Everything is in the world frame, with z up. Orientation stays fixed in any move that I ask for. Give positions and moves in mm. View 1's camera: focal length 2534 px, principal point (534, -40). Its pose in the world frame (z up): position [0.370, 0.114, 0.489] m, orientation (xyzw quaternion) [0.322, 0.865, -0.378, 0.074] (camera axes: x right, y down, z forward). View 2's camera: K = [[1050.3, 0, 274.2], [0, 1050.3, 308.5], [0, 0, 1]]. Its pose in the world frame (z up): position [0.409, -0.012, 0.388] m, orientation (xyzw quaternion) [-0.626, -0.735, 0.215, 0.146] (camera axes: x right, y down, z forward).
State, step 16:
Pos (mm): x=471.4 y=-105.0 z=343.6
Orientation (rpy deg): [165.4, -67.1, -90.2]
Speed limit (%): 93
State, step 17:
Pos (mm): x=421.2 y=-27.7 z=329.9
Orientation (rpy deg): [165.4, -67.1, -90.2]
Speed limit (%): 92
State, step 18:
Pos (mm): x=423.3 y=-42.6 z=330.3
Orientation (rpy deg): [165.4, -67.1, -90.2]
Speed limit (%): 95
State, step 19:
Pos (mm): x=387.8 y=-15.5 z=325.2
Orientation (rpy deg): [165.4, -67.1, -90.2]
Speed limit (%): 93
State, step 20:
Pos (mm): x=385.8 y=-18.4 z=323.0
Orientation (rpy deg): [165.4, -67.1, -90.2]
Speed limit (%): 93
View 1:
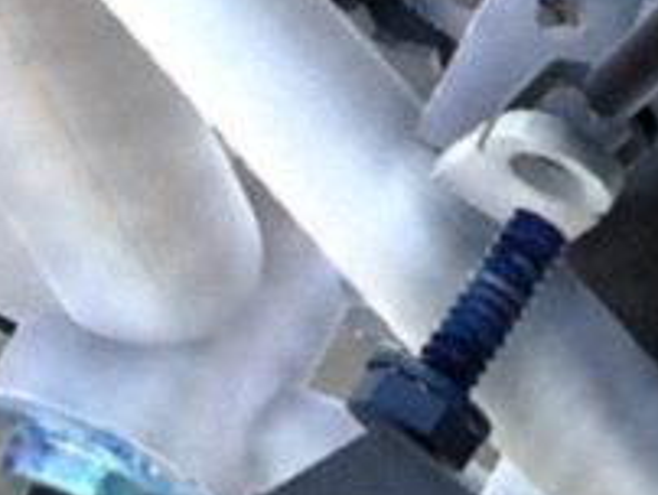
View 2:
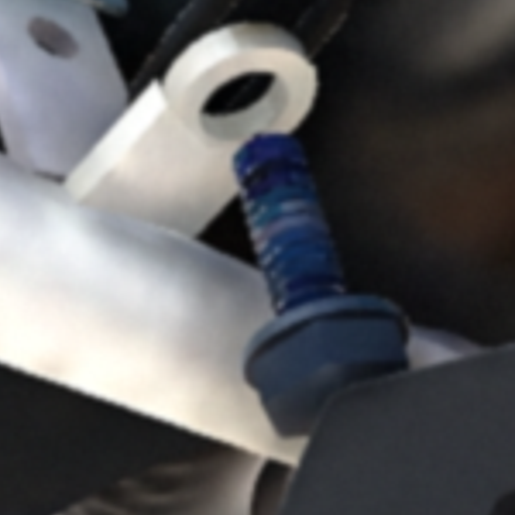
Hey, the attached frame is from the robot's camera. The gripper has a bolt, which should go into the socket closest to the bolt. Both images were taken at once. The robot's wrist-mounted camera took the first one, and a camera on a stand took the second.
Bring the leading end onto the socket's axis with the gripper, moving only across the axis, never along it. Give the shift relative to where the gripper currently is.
x=0.1 y=-0.2 z=2.2
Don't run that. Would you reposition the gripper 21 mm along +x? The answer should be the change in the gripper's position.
x=21.0 y=0.0 z=0.0
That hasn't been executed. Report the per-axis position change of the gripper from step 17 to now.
x=-35.4 y=9.3 z=-6.9
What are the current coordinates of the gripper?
x=385.8 y=-18.4 z=323.0
